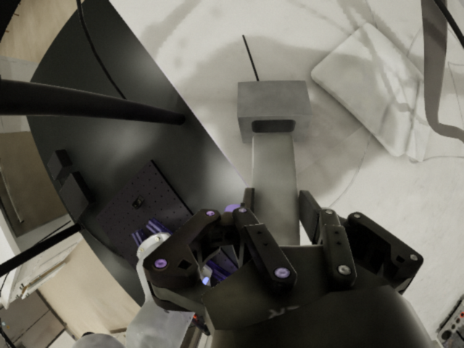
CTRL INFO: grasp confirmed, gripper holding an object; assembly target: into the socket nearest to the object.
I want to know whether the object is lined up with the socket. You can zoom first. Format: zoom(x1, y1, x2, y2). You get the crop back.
zoom(170, 70, 370, 270)
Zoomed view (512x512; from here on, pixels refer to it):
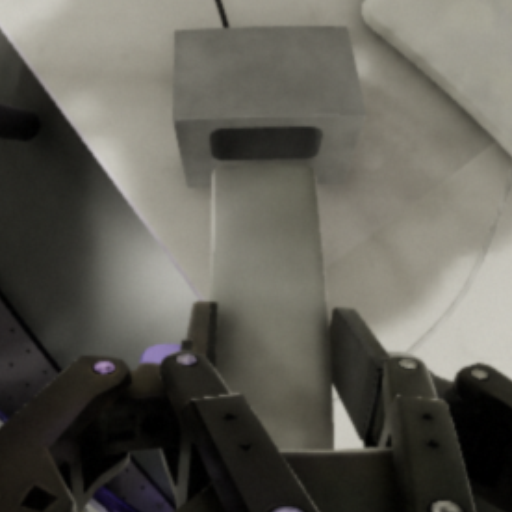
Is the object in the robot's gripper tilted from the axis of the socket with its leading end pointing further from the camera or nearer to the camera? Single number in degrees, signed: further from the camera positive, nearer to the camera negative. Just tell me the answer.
6
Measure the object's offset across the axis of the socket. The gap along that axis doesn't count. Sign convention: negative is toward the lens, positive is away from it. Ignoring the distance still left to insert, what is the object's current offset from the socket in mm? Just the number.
5
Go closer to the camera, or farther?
Closer.
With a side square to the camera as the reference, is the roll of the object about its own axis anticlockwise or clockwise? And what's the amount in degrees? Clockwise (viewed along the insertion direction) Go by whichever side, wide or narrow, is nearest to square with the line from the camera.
clockwise, 3 degrees
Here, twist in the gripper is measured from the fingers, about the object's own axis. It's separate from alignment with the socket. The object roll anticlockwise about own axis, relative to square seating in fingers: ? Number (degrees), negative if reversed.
7
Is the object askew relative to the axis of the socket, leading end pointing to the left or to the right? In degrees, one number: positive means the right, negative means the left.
0
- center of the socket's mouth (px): (265, 144)
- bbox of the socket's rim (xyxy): [208, 126, 324, 161]
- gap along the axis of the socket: 11 mm
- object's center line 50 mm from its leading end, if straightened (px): (268, 298)
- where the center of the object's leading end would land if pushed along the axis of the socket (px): (261, 150)
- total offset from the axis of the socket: 5 mm
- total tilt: 6 degrees
